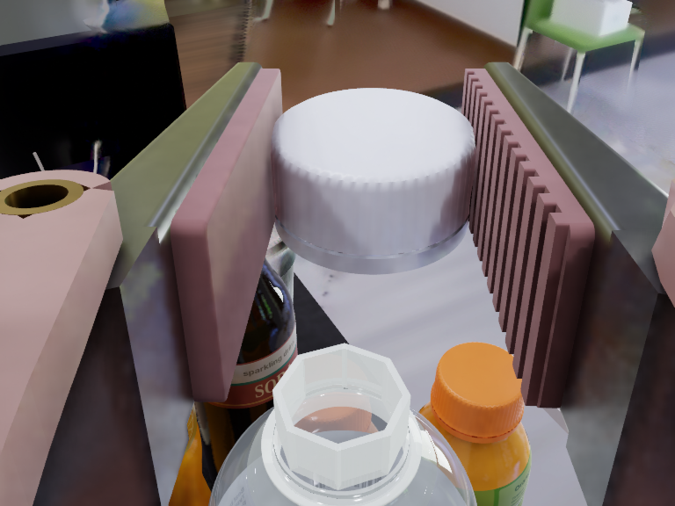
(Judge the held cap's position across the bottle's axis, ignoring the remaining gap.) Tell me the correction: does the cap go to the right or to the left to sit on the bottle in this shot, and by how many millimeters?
To the left, 4.6 millimeters
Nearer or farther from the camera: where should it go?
nearer
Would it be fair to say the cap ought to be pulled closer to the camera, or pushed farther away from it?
pulled
